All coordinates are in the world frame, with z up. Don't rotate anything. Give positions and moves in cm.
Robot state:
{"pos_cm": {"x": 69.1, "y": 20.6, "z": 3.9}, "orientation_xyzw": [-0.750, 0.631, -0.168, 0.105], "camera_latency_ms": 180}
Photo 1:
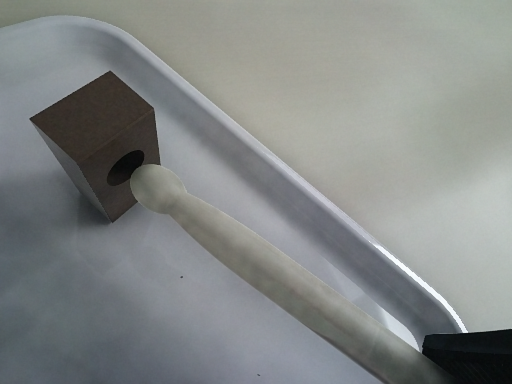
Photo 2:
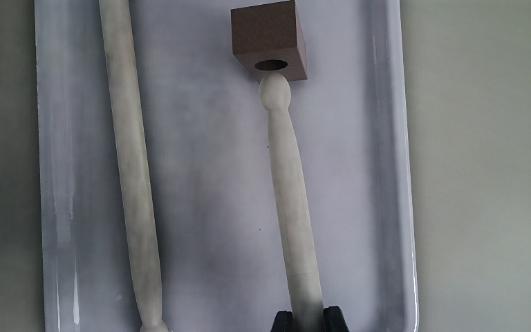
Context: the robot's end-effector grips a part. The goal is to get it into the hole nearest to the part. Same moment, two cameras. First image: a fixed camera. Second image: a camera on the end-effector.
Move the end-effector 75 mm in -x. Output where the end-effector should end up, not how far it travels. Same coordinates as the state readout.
{"x": 61.6, "y": 20.6, "z": 3.9}
